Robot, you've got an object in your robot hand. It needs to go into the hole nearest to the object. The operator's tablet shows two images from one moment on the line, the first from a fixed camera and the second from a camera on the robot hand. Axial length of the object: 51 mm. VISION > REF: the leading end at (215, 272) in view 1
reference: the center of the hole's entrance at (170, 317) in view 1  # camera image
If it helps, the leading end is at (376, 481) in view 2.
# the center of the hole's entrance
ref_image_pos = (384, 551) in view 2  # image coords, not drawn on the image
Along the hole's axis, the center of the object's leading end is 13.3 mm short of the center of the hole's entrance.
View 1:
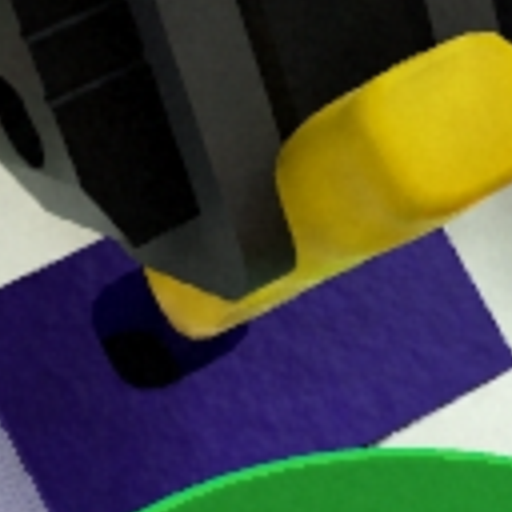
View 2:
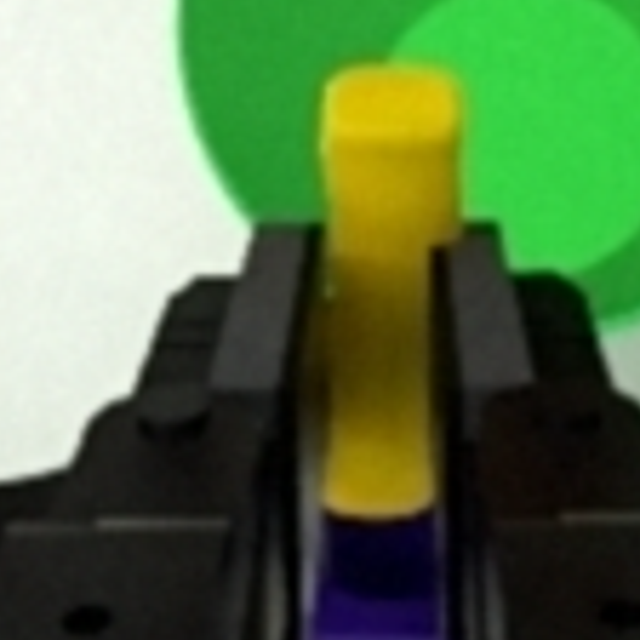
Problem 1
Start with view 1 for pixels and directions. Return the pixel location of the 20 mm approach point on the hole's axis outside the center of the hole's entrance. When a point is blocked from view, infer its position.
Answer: (215, 257)
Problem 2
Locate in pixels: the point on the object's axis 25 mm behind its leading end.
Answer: (312, 209)
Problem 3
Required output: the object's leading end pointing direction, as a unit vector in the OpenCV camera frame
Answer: [-0.32, 0.11, 0.94]
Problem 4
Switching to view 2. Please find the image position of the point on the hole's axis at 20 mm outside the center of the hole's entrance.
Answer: (395, 446)
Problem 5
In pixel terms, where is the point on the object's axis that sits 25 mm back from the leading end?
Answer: (383, 311)
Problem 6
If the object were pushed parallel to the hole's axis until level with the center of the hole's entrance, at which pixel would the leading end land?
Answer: (370, 549)
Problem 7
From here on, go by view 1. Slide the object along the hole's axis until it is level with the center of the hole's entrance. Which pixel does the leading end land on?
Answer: (185, 311)
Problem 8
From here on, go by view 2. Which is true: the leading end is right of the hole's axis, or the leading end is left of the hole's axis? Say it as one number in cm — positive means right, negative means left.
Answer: -0.15
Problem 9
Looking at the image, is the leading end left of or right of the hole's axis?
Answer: Left
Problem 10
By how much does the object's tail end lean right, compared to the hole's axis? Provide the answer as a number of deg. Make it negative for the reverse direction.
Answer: -2
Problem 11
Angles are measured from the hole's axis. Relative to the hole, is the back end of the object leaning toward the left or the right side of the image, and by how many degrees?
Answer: Toward the left side, 2 degrees
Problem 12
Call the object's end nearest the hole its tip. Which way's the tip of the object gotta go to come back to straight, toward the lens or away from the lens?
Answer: Away
